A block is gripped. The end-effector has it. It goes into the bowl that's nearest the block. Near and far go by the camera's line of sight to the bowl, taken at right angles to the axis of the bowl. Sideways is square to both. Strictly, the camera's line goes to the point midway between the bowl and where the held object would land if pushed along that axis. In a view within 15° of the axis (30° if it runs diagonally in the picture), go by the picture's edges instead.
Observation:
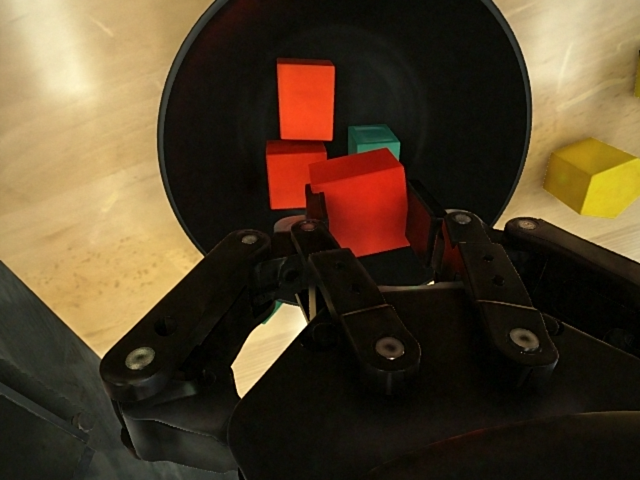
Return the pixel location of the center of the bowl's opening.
x=350, y=173
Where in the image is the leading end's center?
x=354, y=191
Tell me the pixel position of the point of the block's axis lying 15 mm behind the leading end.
x=359, y=204
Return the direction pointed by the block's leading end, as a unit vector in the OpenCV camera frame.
[-0.07, -0.49, 0.87]
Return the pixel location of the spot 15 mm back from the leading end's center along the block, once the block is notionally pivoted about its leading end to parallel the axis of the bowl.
x=360, y=206
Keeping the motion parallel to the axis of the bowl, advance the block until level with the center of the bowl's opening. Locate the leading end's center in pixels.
x=353, y=190
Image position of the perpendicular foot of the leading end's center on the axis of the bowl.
x=350, y=174
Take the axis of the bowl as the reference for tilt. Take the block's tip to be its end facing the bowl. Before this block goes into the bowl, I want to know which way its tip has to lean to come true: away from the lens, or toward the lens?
Toward the lens
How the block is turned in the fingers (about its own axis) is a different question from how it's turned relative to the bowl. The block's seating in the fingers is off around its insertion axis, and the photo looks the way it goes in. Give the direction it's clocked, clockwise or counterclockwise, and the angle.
counterclockwise, 12°
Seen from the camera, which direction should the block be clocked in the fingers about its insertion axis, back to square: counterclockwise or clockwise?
clockwise
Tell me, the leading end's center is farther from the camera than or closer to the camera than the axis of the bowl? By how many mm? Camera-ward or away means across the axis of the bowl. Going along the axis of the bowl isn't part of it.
8.9 mm farther
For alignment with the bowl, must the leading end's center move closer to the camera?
Yes
